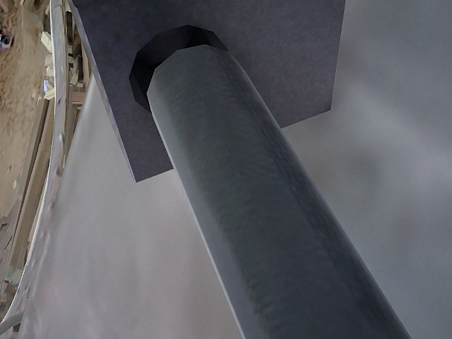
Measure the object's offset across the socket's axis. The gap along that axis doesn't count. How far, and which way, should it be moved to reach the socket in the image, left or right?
2 mm left

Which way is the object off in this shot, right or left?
It's off to the right.

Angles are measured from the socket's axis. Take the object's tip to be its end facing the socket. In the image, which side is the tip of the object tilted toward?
Right

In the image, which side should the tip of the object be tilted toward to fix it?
Left

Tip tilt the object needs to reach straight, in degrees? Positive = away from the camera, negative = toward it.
-5.1°

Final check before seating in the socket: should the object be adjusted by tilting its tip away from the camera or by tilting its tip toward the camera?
It should be adjusted by tilting its tip 5.1° toward the camera.
